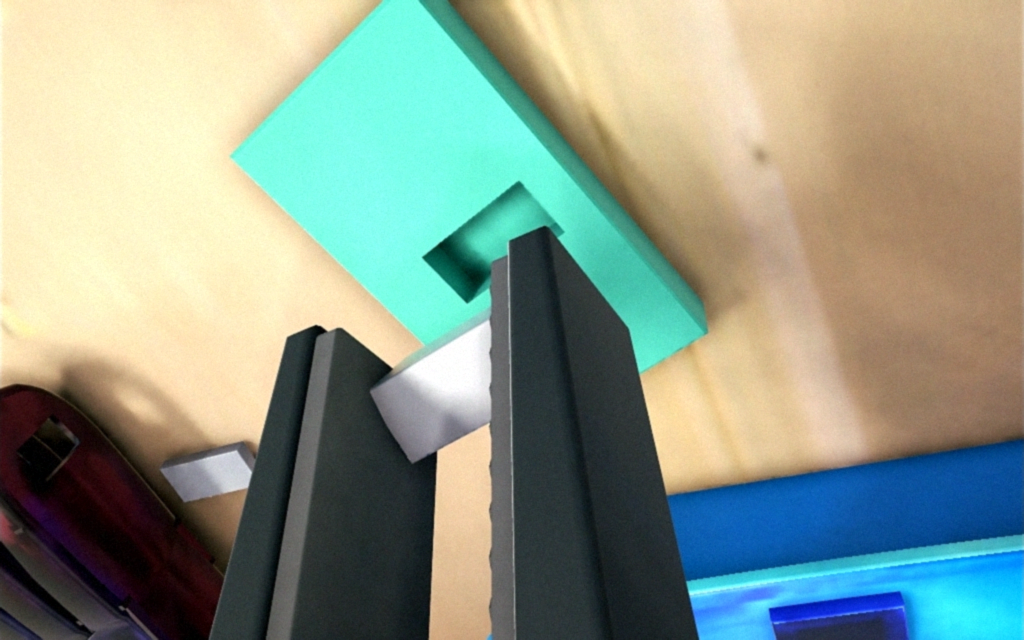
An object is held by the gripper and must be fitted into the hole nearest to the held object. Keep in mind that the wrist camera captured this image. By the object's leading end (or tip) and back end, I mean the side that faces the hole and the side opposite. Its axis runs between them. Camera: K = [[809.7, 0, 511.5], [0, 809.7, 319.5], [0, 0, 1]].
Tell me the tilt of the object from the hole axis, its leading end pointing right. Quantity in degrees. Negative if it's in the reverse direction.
+13
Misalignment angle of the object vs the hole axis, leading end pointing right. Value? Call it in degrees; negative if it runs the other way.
+13
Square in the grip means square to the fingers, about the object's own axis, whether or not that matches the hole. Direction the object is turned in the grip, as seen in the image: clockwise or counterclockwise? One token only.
counterclockwise
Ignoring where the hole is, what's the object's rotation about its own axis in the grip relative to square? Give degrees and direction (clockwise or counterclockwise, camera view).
9° counterclockwise
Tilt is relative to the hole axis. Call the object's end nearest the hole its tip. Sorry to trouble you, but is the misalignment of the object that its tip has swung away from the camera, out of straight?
Yes
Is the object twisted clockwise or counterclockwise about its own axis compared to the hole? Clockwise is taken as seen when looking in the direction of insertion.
Clockwise
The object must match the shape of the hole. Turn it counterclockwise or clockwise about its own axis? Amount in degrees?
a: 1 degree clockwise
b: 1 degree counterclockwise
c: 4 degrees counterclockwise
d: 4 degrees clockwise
c
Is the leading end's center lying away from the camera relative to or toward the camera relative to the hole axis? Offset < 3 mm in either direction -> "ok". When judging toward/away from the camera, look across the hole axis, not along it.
ok
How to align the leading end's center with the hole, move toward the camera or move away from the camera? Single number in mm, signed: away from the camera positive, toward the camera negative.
+1.4
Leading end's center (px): [487, 355]
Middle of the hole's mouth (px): [491, 245]
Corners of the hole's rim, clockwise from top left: [421, 257], [518, 180], [565, 232], [467, 303]
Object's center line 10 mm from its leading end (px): [459, 385]
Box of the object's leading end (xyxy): [405, 281, 576, 422]
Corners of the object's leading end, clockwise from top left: [405, 357], [530, 281], [576, 352], [448, 422]
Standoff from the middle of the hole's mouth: 31.2 mm
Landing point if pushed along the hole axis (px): [516, 243]
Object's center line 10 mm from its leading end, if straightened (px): [475, 404]
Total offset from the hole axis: 3.9 mm
